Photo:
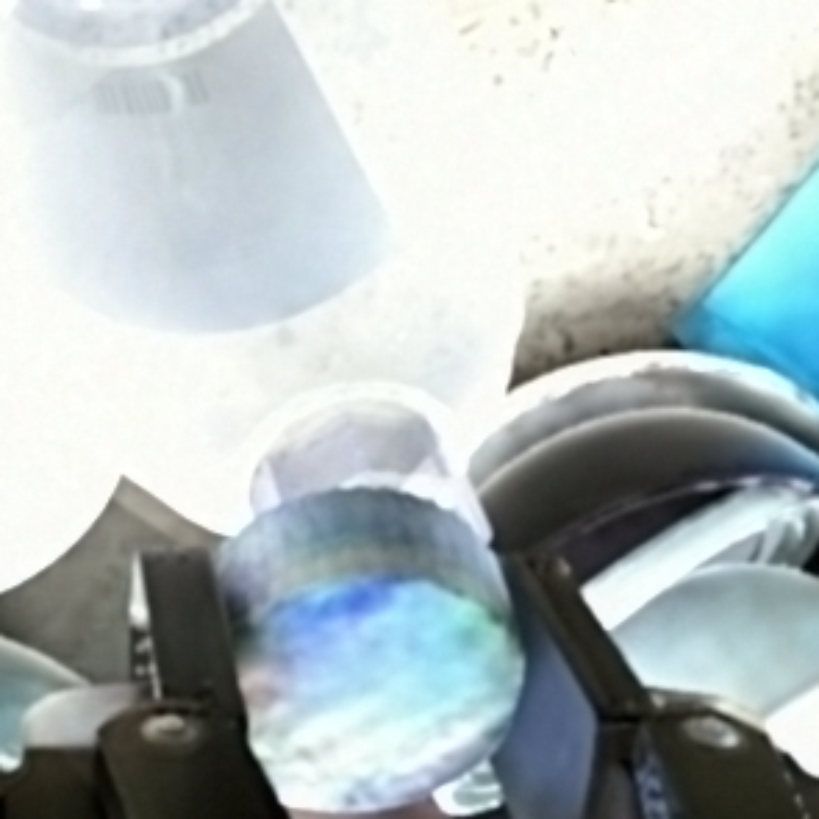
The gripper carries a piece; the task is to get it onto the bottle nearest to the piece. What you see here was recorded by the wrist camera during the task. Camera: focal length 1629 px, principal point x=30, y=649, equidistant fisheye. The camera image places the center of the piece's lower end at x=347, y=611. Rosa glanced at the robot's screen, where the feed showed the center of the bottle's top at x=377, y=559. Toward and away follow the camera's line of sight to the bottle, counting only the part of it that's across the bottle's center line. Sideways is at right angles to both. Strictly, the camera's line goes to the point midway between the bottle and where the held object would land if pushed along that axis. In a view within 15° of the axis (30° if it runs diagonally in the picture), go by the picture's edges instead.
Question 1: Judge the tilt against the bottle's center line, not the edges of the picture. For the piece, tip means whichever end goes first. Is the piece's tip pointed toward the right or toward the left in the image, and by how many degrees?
Toward the right, 4°
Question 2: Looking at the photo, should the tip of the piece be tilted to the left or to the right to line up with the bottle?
To the left.
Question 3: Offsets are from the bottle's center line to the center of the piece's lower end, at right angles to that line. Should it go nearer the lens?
No
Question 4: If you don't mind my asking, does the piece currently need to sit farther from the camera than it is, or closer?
farther
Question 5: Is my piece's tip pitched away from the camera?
Yes.
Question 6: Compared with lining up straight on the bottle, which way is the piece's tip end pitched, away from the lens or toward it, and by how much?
Away from the lens, 6°
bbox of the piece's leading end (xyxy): [190, 484, 501, 723]
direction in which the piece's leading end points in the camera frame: [0.01, -0.66, 0.75]
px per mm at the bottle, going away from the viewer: 6.1
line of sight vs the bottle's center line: 45°
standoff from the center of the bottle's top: 16.7 mm
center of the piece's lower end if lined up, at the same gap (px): x=412, y=663
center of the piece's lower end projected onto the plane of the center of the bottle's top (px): x=314, y=507
